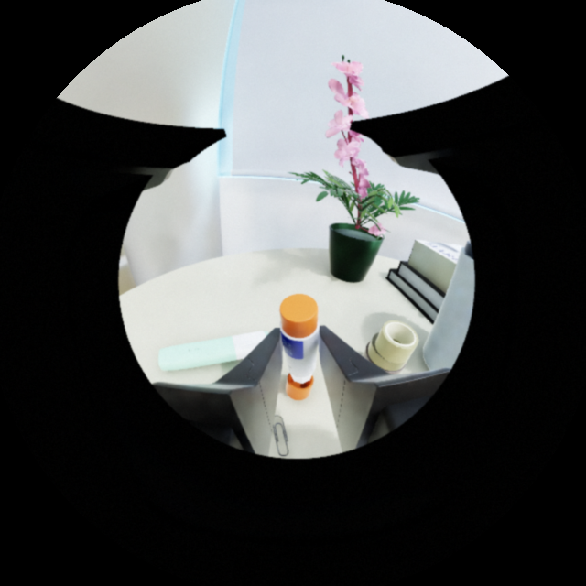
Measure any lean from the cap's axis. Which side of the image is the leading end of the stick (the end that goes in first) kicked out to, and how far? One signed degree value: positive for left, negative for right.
-5°

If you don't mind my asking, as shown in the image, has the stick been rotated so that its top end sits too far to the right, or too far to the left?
Its top end sits 5° too far to the left.

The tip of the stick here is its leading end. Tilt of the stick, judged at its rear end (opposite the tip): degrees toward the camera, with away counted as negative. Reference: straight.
13°
